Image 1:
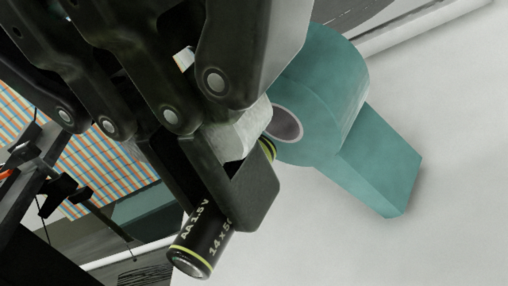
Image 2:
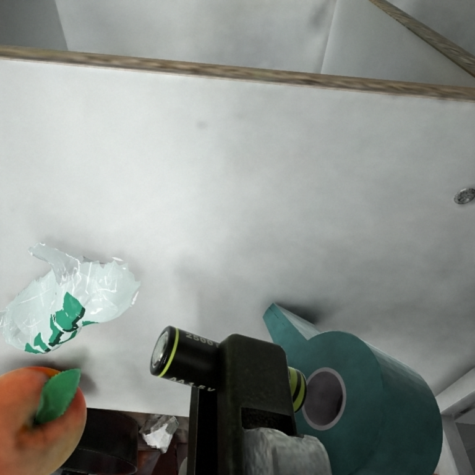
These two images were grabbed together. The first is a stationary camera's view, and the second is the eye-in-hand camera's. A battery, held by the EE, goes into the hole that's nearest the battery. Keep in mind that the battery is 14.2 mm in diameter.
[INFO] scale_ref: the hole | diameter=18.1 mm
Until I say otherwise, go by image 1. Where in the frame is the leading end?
x=261, y=142
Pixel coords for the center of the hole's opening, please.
x=278, y=123
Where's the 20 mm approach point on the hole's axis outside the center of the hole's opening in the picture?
x=252, y=162
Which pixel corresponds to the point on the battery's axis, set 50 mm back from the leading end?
x=187, y=266
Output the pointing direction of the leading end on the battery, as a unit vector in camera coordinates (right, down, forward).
[0.42, -0.69, 0.59]
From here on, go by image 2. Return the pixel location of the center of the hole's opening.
x=322, y=397
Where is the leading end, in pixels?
x=297, y=392
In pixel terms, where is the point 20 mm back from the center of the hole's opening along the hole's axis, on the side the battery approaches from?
x=280, y=379
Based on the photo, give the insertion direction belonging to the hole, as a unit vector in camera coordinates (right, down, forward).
[0.79, 0.48, 0.38]
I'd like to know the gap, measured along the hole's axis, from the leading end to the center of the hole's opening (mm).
12 mm
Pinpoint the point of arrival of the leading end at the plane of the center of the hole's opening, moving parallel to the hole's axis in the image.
x=322, y=403
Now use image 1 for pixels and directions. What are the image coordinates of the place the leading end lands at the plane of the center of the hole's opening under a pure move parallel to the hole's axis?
x=276, y=119
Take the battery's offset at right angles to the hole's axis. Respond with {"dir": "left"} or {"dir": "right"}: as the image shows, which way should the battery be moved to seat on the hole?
{"dir": "right"}
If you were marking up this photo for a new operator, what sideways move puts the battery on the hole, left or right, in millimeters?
Right, 1 mm
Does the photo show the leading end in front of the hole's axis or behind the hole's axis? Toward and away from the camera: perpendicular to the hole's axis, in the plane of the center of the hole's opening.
In front
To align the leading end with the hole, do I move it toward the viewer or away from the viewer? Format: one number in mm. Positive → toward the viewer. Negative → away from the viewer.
-1
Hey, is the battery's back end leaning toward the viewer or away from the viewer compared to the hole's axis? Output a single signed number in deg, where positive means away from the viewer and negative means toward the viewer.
-5
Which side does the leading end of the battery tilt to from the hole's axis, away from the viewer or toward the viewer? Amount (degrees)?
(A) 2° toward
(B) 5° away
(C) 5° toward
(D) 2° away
B
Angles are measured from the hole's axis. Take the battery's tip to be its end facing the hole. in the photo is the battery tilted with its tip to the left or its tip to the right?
left
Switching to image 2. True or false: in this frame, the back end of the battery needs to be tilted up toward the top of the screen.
True
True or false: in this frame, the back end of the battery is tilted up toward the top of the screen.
False
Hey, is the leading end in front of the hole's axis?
Yes
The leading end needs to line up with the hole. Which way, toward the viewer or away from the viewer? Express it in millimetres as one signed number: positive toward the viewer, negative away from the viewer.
-1
